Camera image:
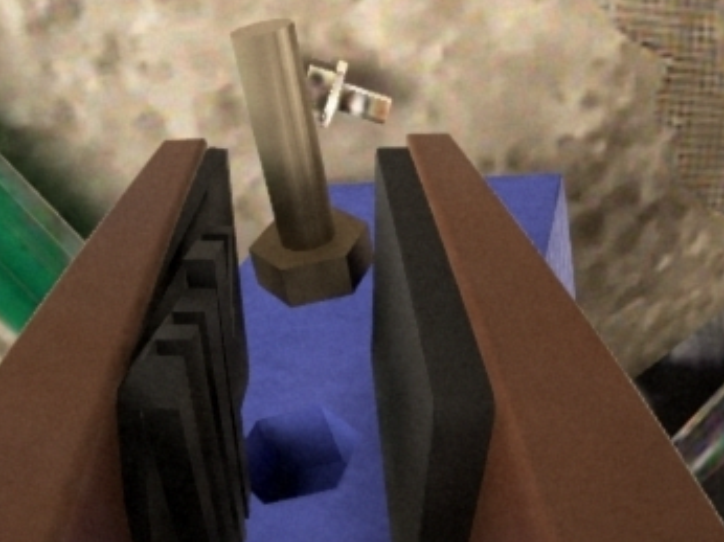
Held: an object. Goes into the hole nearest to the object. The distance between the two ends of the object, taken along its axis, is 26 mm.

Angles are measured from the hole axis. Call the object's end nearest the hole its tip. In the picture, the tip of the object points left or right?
left
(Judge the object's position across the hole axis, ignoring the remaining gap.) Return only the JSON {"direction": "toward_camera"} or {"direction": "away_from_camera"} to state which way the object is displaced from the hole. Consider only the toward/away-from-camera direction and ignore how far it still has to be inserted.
{"direction": "toward_camera"}
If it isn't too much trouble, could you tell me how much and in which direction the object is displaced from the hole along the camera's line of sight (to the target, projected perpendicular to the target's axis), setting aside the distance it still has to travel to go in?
5.0 mm toward the camera
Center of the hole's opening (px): [293, 452]
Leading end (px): [316, 272]
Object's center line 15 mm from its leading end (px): [286, 140]
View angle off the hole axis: 45°
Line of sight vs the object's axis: 58°
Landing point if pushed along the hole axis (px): [376, 448]
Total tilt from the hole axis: 5°
